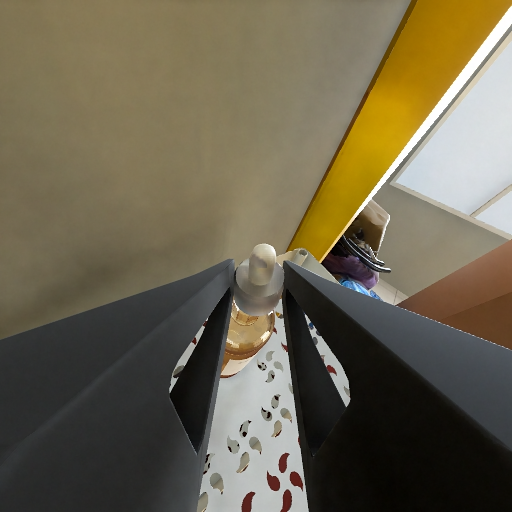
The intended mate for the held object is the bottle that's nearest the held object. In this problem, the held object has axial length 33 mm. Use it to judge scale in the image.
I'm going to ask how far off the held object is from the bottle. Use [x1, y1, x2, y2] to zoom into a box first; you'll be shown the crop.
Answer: [170, 210, 330, 370]
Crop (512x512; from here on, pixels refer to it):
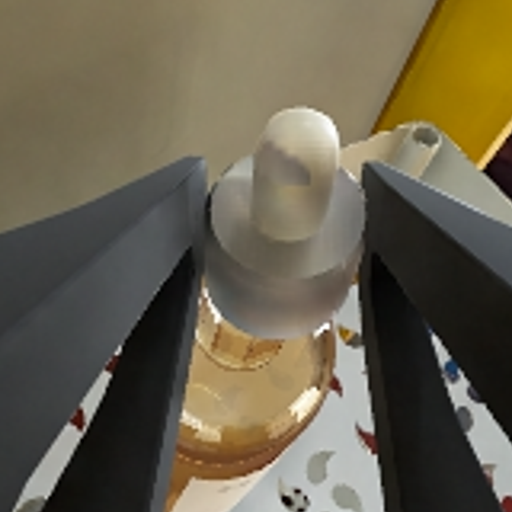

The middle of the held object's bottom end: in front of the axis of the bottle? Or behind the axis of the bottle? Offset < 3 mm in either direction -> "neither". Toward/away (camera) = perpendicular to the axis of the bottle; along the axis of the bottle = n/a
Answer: in front

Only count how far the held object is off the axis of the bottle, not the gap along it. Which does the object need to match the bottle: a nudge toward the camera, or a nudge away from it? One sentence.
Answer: It needs a nudge away from the camera.

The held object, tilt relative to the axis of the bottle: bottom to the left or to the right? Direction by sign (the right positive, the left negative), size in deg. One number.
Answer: 10

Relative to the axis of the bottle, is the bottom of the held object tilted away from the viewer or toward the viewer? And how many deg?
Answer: away, 6 degrees

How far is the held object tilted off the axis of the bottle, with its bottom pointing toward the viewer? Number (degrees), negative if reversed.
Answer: -6

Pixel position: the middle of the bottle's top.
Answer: [254, 293]

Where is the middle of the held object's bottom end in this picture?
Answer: [278, 266]

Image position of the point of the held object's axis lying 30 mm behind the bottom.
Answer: [282, 150]

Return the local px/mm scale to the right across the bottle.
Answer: 5.0

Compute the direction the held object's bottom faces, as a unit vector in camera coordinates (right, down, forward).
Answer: [-0.02, 0.64, 0.77]

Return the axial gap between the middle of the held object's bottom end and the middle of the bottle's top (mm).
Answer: 22.4 mm

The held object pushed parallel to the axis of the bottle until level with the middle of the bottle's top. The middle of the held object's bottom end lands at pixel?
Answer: [253, 324]
